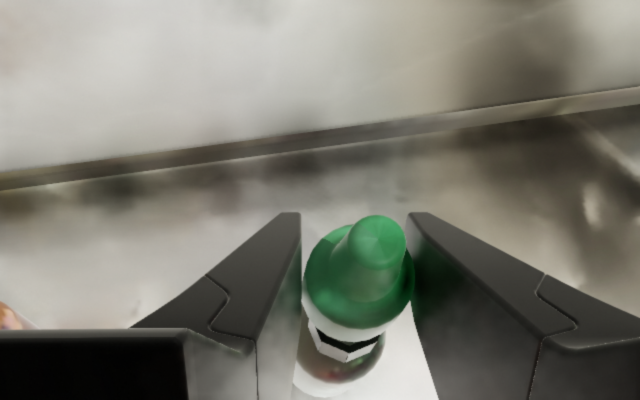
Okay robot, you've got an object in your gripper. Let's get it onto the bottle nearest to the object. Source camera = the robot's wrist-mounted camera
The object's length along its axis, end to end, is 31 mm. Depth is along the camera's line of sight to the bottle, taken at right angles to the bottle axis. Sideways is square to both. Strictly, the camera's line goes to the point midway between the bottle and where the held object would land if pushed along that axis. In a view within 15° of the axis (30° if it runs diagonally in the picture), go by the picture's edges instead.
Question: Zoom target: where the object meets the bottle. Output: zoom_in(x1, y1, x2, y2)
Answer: zoom_in(240, 190, 450, 400)
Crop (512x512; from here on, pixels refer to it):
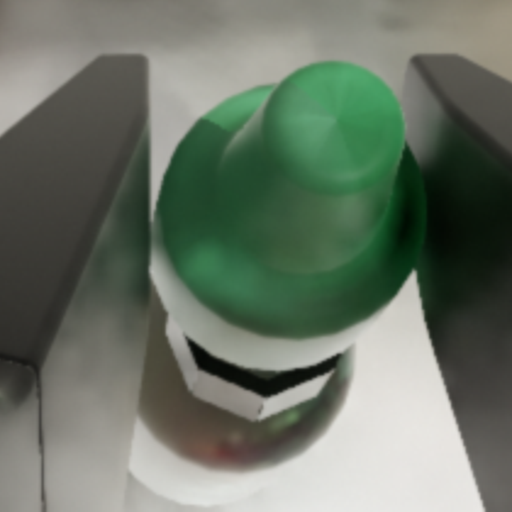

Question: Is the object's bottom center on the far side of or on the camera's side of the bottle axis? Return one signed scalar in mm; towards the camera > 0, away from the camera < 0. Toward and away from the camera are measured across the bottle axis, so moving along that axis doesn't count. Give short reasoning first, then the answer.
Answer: Bottom at (273, 248), bottle at (263, 300)
Gap along the axis ≈ 6.3 mm
Pushed straight on, it lands at (265, 270)
Its miss has a component of 29.3 px away from the camera
Scale that way ≈ 11.38 px/mm
Offset = 29.3 / 11.38 = 2.6 mm
Answer: -2.6

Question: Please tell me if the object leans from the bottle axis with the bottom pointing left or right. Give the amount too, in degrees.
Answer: Right, 1 deg

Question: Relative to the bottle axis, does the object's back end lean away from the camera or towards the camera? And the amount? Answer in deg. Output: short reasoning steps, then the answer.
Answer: If it were straight, the object would be seen about 18° from end-on
It's seen about 16° from end-on
Its back end leans 18 - 16 = 2° towards the camera, so its bottom points away from the camera
Answer: Towards, 2 deg

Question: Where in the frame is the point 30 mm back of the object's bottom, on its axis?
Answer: (311, 117)

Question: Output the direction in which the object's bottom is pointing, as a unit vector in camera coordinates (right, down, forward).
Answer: [-0.03, 0.42, 0.91]

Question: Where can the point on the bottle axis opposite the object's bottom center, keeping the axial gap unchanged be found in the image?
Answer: (271, 280)
